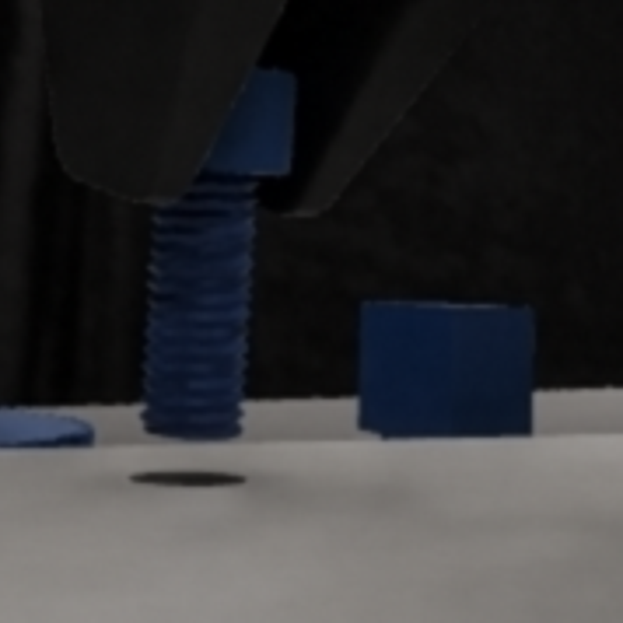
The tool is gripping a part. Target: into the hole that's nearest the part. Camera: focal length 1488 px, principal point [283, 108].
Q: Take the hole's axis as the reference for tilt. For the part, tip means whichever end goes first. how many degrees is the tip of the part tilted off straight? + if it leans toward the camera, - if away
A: -6°
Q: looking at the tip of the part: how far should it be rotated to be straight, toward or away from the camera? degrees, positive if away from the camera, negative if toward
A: -6°
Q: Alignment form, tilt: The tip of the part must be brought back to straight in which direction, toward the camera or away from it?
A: The tip must be brought back 6° toward the camera.
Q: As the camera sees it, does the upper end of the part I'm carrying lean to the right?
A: Yes
